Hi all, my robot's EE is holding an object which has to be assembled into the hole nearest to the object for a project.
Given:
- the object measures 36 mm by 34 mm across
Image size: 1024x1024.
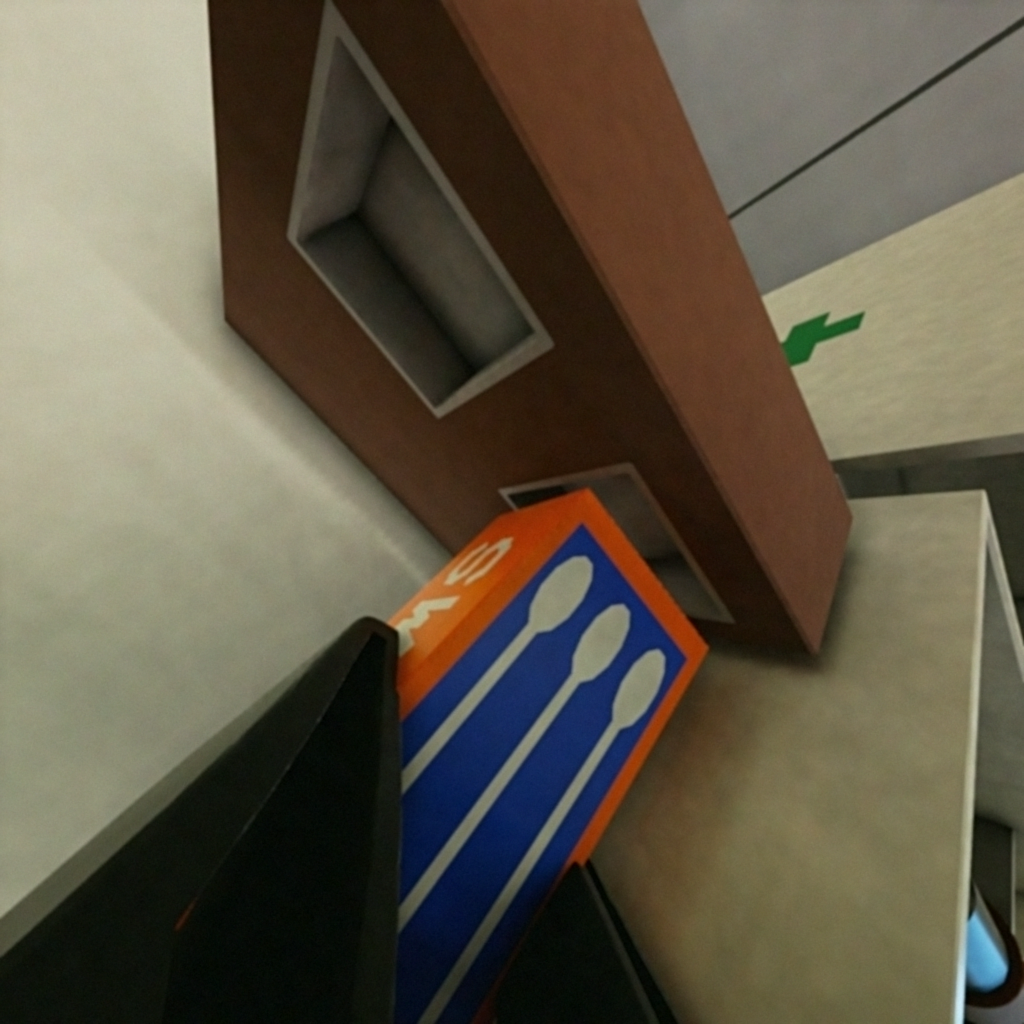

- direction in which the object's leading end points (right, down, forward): [0.65, -0.63, 0.42]
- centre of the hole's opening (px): [604, 550]
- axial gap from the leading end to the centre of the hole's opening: 8 mm
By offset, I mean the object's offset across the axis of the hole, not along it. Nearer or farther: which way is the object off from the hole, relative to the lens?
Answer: Nearer
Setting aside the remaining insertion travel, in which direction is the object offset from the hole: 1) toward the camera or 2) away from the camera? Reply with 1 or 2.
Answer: 1
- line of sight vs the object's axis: 64 degrees
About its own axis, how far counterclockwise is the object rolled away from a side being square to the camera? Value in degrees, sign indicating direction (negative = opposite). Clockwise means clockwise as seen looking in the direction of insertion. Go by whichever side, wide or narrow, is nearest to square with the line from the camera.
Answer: -27
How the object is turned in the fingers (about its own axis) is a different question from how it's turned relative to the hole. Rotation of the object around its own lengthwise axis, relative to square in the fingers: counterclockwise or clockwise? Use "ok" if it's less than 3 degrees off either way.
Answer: ok
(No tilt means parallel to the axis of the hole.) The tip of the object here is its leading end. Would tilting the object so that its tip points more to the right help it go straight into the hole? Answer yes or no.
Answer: no
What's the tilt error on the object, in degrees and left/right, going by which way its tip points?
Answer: 6° right
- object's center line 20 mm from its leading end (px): [526, 648]
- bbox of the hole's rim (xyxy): [505, 472, 723, 616]
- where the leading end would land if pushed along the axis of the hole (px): [608, 543]
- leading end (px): [590, 572]
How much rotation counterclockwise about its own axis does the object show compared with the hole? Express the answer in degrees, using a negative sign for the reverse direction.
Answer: +9
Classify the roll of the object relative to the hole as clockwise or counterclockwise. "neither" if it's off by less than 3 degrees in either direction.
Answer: counterclockwise
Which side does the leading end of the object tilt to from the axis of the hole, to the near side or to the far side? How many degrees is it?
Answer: 0 degrees
